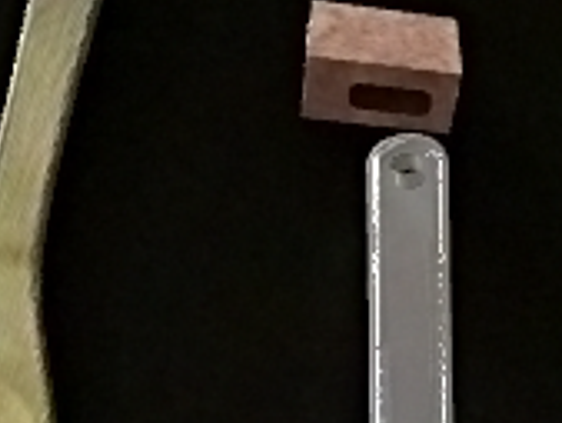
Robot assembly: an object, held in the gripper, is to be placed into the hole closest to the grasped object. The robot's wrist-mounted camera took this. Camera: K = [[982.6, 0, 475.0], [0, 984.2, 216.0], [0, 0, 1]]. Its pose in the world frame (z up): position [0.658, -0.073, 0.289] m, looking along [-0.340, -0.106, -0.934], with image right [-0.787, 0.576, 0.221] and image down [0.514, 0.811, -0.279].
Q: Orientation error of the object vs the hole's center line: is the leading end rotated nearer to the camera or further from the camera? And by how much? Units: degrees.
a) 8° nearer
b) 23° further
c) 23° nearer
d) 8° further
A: a
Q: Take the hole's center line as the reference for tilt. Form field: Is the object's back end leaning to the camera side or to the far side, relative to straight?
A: The back end leans 8° to the far side.
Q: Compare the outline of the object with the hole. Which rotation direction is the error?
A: Counterclockwise
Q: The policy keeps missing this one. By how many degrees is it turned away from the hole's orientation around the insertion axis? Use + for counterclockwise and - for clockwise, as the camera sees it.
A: 17°
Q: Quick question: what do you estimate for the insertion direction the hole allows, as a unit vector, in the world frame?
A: [-0.54, -0.66, -0.53]
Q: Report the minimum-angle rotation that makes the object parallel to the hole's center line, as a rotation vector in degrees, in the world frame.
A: [7, -5, -1]
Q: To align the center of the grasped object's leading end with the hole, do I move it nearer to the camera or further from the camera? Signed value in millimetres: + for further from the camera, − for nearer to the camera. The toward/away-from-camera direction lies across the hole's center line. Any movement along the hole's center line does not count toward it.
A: -0.2
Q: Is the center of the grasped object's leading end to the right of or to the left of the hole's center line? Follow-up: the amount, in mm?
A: right, 4.2 mm
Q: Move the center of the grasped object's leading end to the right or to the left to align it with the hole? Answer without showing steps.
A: left
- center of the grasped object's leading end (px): (407, 138)
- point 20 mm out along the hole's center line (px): (391, 142)
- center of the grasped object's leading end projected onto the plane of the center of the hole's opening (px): (405, 100)
